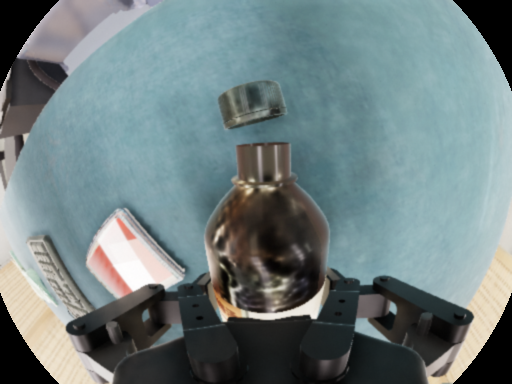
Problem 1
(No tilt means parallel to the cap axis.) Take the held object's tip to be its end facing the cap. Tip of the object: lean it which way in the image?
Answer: Left
